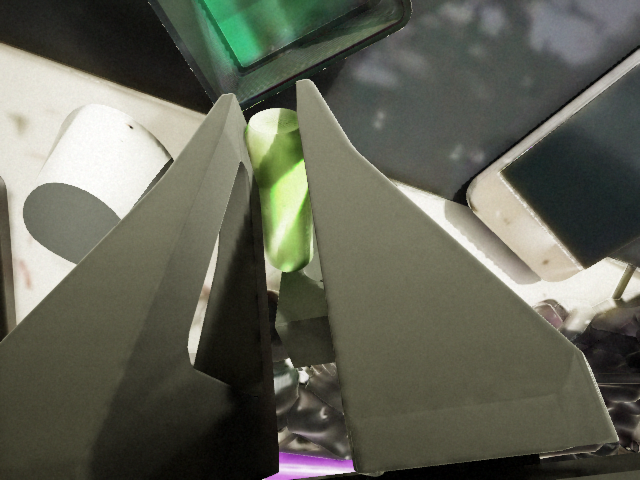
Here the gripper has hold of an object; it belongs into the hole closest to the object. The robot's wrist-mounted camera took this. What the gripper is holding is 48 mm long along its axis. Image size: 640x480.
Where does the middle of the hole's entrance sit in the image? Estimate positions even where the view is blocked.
(330, 264)
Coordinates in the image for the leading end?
(289, 260)
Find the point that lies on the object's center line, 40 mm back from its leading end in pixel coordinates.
(279, 149)
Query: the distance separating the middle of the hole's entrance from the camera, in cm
12.7 cm
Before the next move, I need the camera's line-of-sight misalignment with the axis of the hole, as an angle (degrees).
51 degrees
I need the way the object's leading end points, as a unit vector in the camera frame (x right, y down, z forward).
[0.00, 0.68, 0.74]
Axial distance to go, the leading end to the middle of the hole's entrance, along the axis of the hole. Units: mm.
5.1 mm
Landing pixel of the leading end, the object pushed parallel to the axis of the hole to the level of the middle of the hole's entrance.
(294, 272)
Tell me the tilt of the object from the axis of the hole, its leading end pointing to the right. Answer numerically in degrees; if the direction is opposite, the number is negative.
-11
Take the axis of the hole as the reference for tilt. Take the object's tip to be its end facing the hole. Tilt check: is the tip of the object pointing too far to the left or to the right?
left
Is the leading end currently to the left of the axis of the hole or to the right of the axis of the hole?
Left
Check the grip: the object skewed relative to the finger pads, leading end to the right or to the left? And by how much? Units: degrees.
Left, 9 degrees
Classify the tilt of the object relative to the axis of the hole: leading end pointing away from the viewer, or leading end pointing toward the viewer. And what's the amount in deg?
Away, 14 degrees
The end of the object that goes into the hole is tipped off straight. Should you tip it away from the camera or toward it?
toward
